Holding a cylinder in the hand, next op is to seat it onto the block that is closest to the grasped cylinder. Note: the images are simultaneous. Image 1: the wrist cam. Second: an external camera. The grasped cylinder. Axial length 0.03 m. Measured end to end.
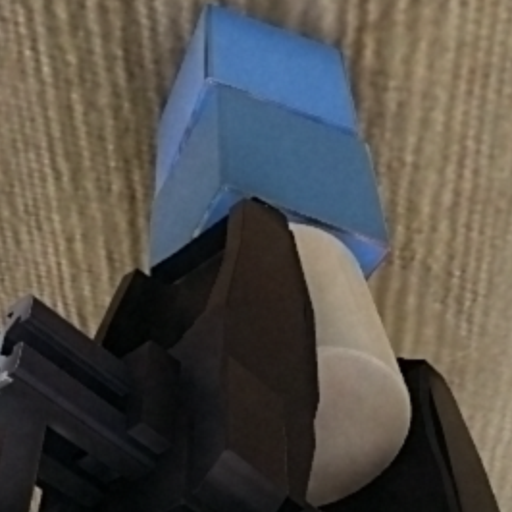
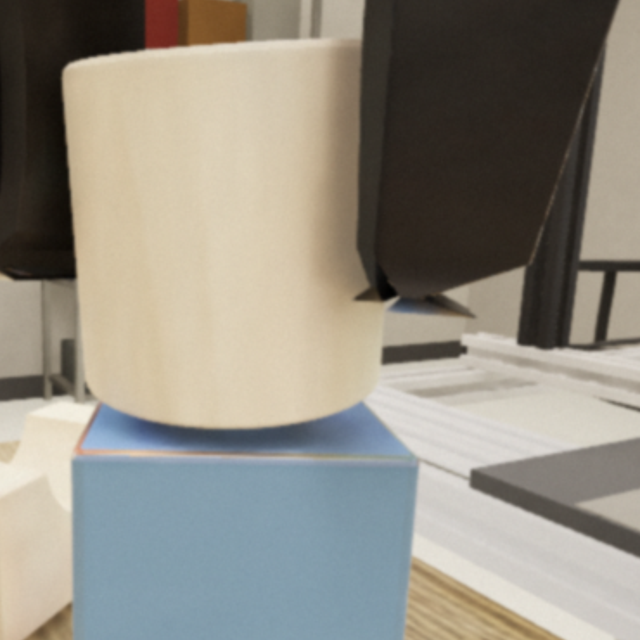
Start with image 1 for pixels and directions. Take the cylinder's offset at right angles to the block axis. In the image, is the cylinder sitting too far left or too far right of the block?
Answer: Right
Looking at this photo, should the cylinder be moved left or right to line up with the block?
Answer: It should be moved left.
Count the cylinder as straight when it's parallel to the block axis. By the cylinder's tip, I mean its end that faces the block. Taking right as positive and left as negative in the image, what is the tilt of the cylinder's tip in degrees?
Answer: -6.5°
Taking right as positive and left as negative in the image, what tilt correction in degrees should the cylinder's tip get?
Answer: 6.5°
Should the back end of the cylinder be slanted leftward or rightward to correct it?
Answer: It should be slanted leftward.
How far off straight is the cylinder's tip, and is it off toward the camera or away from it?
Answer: 4.8°, away from the camera
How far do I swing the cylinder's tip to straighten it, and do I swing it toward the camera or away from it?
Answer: 4.8°, toward the camera
